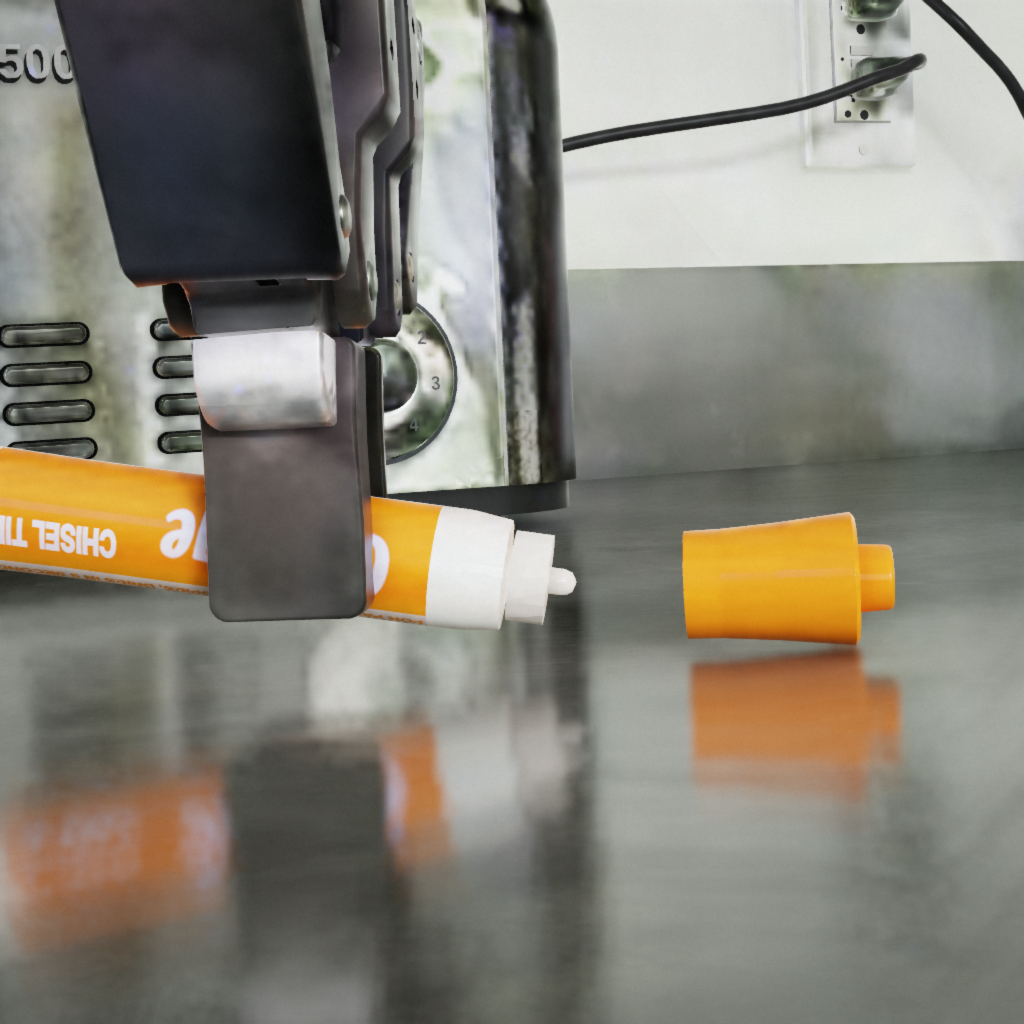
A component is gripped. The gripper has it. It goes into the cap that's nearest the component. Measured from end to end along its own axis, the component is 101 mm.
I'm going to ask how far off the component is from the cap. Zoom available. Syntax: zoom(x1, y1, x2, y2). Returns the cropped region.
zoom(360, 290, 810, 740)
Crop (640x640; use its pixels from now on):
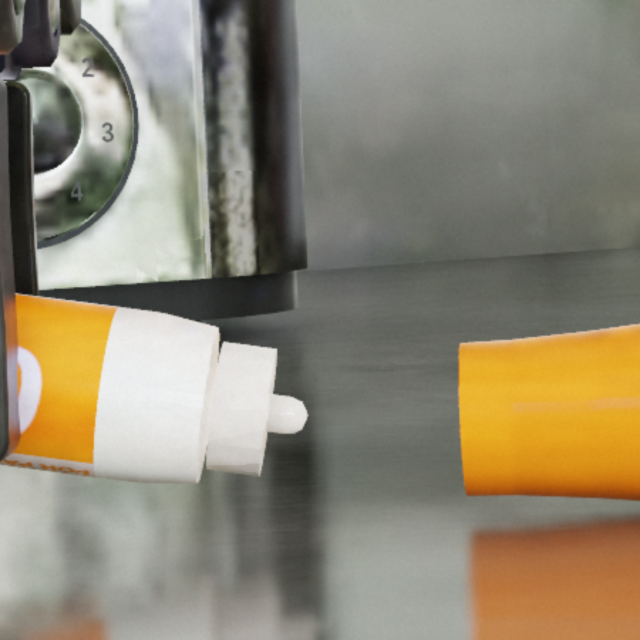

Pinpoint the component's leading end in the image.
(307, 417)

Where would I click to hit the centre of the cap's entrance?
(464, 419)

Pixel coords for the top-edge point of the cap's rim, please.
(460, 349)

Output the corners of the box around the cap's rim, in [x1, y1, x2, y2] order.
[459, 350, 468, 488]

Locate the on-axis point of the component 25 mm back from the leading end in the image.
(58, 385)

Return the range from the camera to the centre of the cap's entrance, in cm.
22.8 cm

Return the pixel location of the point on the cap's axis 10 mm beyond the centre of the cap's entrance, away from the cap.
(364, 423)

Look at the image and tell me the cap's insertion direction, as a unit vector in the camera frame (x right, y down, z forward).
[0.99, -0.05, -0.16]

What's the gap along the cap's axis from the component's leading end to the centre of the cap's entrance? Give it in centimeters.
1.51 cm

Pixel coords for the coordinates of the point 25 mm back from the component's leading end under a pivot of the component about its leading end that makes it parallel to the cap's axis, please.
(61, 427)

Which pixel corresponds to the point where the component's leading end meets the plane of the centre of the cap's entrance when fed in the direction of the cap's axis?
(460, 411)

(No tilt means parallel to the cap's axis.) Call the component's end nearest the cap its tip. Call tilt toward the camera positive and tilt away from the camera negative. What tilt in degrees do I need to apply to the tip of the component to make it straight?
+6°

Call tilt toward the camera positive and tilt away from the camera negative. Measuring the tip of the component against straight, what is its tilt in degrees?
-6°

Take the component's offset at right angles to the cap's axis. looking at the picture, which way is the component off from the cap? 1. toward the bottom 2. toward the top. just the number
2

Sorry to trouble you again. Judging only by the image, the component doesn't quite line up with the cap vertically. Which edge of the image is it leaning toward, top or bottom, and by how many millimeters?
Top, 0.7 mm

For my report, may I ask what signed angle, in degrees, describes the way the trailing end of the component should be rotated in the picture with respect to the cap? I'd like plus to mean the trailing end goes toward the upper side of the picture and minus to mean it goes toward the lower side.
-10°

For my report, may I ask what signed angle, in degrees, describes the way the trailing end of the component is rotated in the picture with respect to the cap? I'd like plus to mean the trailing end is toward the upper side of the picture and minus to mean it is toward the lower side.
+10°

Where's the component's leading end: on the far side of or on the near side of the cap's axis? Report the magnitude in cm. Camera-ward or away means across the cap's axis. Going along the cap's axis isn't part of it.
Hard to tell from this view: somewhere between 1.30 cm to the near side and 0.10 cm to the near side. A closer look or another angle would help.
